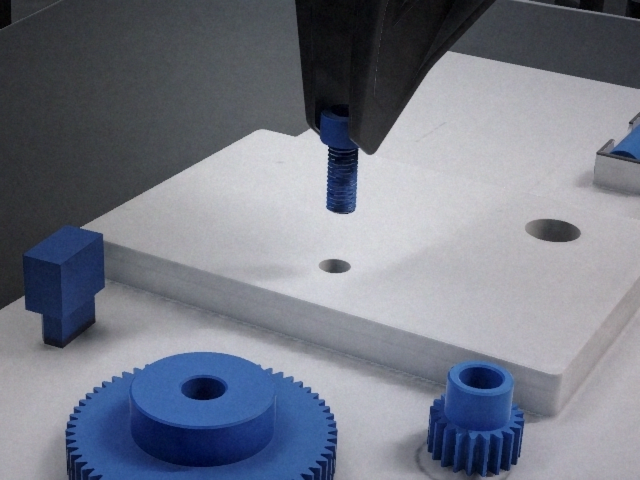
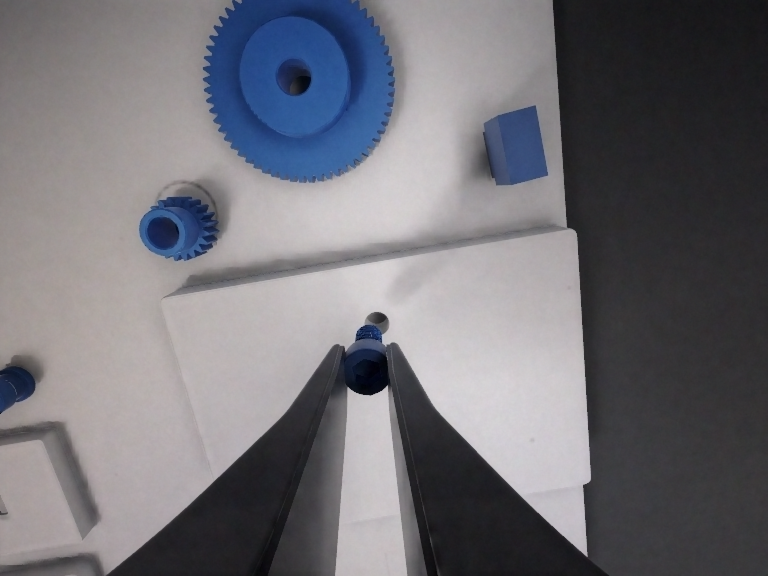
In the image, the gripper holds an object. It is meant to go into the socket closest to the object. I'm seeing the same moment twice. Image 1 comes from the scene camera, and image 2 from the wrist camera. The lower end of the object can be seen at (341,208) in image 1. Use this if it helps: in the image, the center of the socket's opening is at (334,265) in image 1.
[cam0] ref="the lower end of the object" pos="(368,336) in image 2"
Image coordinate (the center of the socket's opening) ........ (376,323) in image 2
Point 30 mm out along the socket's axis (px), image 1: (340,167)
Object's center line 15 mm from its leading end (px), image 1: (343,158)
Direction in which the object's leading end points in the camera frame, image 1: [-0.04, 0.90, 0.44]
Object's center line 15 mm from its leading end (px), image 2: (367,353)
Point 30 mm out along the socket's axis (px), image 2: (377,356)
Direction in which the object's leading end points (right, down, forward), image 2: [-0.01, -0.22, 0.98]
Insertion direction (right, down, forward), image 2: [-0.02, -0.23, 0.97]
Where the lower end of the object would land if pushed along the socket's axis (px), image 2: (369,318)
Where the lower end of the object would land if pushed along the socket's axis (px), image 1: (337,271)
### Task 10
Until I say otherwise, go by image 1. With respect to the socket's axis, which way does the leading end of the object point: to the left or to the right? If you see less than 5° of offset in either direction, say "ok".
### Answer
ok
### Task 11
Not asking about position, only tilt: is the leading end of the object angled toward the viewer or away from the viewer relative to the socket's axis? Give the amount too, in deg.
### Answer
Away, 1°
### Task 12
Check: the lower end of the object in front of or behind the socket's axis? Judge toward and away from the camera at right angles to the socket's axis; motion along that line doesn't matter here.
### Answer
In front
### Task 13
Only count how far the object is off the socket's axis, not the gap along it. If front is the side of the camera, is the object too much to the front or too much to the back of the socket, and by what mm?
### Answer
Too much to the front, 3.4 mm.
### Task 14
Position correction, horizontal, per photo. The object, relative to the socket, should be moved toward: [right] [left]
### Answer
Left
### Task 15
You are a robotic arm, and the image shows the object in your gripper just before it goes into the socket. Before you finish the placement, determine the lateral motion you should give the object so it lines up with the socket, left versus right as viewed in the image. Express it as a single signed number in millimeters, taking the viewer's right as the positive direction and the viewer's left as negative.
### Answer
-0.9 mm
